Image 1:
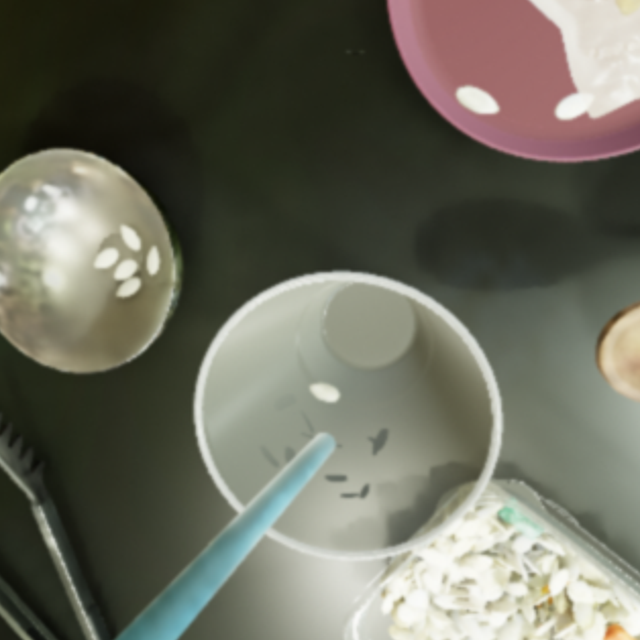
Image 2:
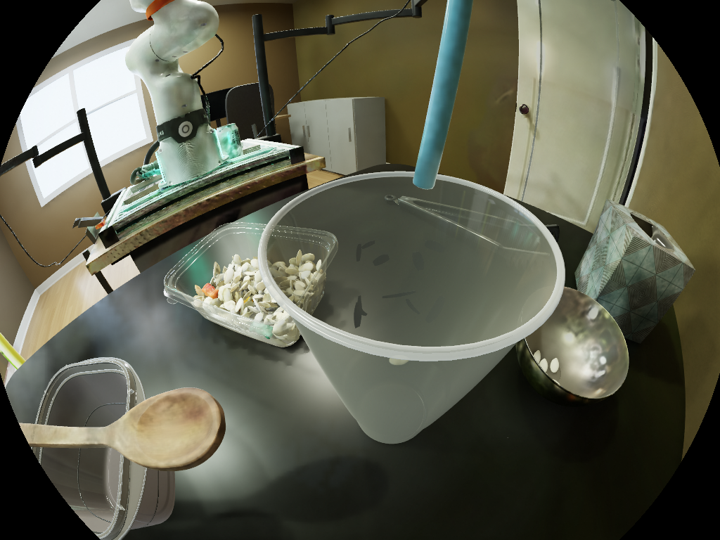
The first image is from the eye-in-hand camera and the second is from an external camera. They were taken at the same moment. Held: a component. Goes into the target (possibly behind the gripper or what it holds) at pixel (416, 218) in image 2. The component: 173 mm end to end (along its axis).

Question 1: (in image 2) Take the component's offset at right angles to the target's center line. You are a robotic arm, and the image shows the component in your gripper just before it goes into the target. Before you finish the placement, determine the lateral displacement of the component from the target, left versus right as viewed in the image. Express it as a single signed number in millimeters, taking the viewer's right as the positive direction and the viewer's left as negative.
+1.4 mm

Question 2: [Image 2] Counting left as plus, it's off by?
-1.4 mm

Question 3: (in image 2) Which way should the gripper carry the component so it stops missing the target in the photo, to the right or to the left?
It should carry it to the left.

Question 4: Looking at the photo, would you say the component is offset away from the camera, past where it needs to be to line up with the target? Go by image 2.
Yes

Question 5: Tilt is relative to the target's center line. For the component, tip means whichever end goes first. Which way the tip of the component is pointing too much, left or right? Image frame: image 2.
It points too much to the left.
